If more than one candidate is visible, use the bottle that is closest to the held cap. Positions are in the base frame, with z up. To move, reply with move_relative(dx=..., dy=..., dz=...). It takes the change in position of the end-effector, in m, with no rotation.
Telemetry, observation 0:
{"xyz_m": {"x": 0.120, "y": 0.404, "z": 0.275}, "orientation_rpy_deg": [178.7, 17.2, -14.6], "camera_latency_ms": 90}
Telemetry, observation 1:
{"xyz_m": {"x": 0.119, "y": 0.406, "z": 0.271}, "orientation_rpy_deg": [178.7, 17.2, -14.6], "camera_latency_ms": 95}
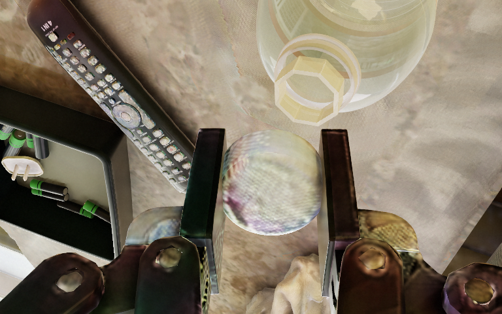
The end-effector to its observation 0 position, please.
move_relative(dx=0.001, dy=-0.002, dz=0.004)
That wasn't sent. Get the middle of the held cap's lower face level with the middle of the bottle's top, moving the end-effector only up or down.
move_relative(dx=0.000, dy=0.000, dz=-0.035)
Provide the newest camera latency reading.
95 ms
